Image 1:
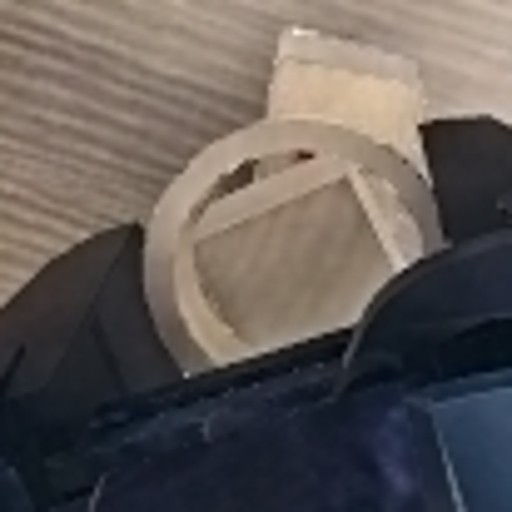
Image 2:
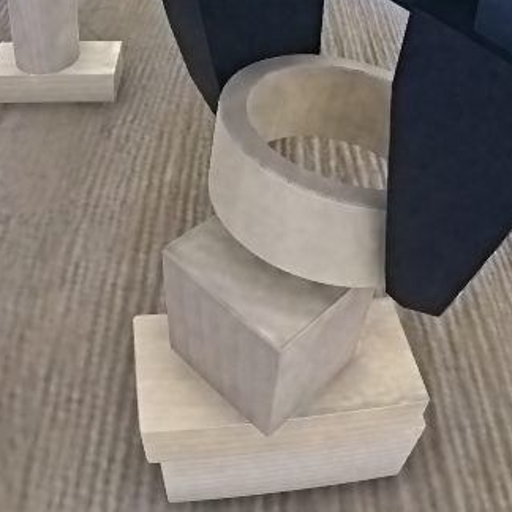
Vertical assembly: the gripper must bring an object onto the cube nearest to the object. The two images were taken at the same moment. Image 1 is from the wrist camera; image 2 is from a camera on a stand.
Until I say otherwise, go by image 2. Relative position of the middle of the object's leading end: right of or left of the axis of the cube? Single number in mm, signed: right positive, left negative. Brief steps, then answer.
Leading end at (332, 194), cube at (275, 253)
Gap along the axis ≈ 12.2 mm
Pushed straight on, it lands at (322, 244)
Its miss has a component of 45.1 px right
Scale that way ≈ 5.66 px/mm
Offset = 45.1 / 5.66 = 8.0 mm
Final answer: 8.0
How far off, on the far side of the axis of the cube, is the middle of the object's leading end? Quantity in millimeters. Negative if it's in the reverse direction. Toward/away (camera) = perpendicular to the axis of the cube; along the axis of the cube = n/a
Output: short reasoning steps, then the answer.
Image 2: leading end at (332, 194), cube at (275, 253)
Image 1: leading end at (305, 253), cube at (305, 286)
Let g be the gap along the axis, d the offset away from image 2's camera, and s the offset to the right in image 2
s ≈ 8.0 mm
In image 2 it looks 10.8 mm out along the axis: 0.68 g + 0.73 d - 0.04 s = 10.8
In image 1 it looks -0.4 mm across the axis (right is positive): -0.92 d + 0.39 s = -0.4
Solving: g = 12.2 mm, d = 3.8 mm
Final answer: 3.8
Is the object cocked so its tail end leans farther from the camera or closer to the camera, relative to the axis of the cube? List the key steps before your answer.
Leading end at (332, 194)
10 mm back along its center line: (346, 145)
If it were straight, that would be at (341, 147)
The difference has a component of 2.6 px farther from the camera
At about 3.84 px/mm, that's 2.6 / 3.84 = 0.7 mm
Its tail end leans asin(0.7 / 10) = 4° that way, so its leading end points closer to the camera
Final answer: Farther
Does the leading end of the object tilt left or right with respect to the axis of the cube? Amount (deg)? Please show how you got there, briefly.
Leading end at (332, 194)
10 mm back along its center line: (346, 145)
If it were straight, that would be at (341, 147)
The difference has a component of 4.4 px right
At about 6.41 px/mm, that's 4.4 / 6.41 = 0.7 mm
Its tail end leans asin(0.7 / 10) = 4° that way, so its leading end points left
Final answer: Left, 4°
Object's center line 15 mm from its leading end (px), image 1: (299, 273)
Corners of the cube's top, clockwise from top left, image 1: (182, 246), (351, 168), (425, 325), (261, 398)
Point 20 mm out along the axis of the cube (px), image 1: (301, 328)
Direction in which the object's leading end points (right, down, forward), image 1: [-0.01, -0.10, 0.99]
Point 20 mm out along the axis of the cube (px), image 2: (286, 164)
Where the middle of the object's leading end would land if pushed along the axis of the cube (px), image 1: (307, 233)
